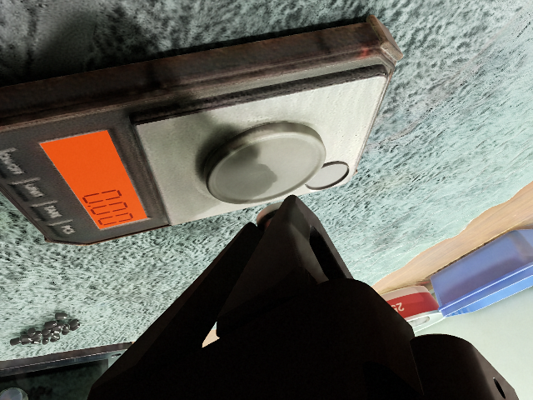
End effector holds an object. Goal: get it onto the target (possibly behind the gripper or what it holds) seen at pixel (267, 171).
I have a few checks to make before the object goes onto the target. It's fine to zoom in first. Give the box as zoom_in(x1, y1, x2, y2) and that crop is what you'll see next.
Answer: zoom_in(190, 70, 420, 300)
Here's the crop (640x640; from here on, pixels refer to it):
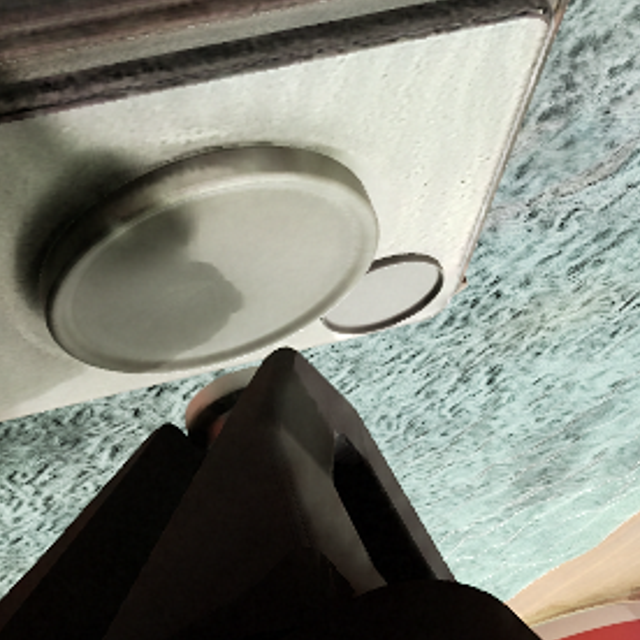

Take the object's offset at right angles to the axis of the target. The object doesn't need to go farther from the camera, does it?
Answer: No, it doesn't.

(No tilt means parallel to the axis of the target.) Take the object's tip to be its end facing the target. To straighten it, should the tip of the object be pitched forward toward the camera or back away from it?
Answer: The tip should be pitched forward toward the camera.

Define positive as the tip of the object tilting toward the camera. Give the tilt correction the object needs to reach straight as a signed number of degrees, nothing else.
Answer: 8

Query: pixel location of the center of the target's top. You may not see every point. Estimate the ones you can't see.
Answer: (214,281)

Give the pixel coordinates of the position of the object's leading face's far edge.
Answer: (258,436)

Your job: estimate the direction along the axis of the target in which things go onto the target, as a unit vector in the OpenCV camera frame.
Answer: [-0.27, -0.85, 0.45]

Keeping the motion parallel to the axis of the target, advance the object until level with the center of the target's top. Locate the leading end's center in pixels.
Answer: (211,293)
